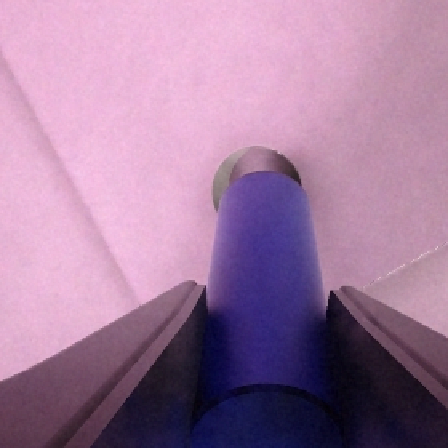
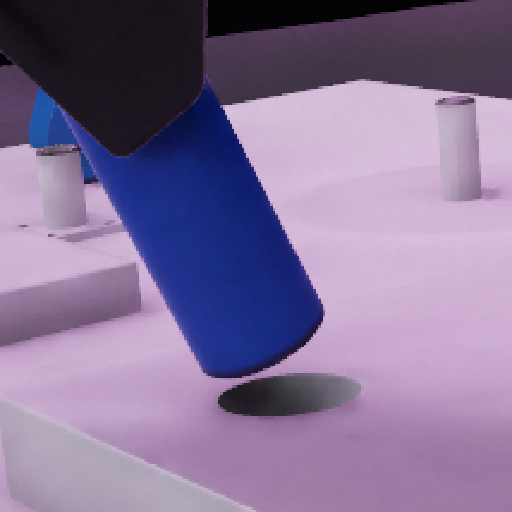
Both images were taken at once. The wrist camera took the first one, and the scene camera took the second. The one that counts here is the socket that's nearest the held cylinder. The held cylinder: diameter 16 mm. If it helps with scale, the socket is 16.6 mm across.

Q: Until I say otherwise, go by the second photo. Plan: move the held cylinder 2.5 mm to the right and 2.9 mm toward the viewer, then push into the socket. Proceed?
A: Not yet. That move goes the wrong way. Swing the held cylinder's rear end 20.1° to the right and 10.4° away from the viewer, pivoting on its leading end. Move the held cylinder 2.5 mm to the right and 2.9 mm away from the viewer. Then guide it straight in.
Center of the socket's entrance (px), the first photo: (256, 192)
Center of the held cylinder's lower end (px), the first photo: (264, 211)
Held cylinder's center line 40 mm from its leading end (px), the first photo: (266, 383)
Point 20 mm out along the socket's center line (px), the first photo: (232, 205)
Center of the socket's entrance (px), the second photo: (290, 392)
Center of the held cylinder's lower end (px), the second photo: (264, 340)
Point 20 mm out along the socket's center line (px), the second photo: (274, 227)
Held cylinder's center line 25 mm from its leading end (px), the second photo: (168, 158)
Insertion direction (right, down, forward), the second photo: [0.09, 0.97, 0.24]
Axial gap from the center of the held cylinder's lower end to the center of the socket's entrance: 7.4 mm
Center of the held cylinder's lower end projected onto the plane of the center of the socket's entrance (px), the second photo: (270, 401)
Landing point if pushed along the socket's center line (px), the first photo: (271, 206)

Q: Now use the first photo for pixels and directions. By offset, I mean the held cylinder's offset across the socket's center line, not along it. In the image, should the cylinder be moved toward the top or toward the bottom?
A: Top

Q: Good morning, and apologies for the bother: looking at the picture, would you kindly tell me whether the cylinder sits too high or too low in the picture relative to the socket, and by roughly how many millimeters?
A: Too low, by 2.5 mm
